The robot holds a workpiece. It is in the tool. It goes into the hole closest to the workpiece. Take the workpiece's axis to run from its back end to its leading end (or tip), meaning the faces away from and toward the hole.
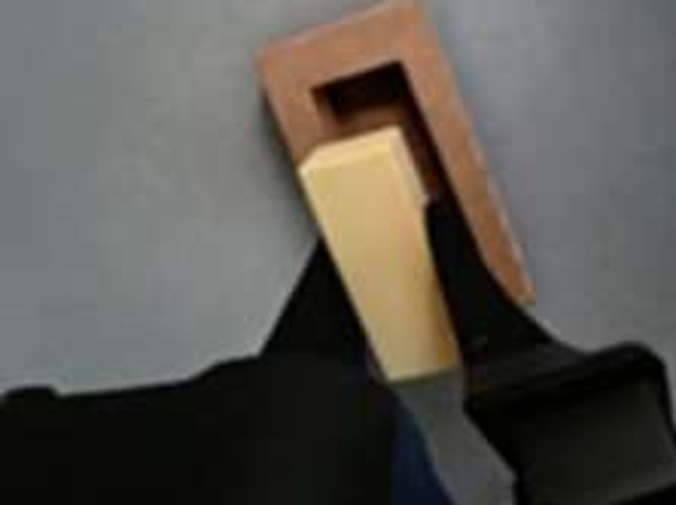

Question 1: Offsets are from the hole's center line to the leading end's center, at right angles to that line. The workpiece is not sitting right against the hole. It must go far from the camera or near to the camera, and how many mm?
Near to the camera, by 12.3 mm.
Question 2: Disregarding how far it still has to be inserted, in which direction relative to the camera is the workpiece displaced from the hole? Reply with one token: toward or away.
away
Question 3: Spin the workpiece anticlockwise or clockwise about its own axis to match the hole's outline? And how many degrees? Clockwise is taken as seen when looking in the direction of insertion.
1° anticlockwise
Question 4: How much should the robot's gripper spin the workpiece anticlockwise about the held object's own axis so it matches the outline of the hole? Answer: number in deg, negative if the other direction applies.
+1
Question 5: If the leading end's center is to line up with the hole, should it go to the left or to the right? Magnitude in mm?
4.0 mm left
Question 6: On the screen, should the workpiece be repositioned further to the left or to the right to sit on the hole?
It should be repositioned further to the left.
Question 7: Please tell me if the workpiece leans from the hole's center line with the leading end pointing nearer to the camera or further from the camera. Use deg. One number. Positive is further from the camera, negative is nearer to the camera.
+2
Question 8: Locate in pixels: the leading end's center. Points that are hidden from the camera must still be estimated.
(399, 240)
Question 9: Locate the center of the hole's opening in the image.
(399, 181)
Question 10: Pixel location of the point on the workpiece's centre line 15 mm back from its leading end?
(393, 263)
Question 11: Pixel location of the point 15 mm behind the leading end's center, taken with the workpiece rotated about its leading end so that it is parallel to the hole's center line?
(393, 265)
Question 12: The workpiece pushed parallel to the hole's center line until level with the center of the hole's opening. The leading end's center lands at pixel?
(402, 226)
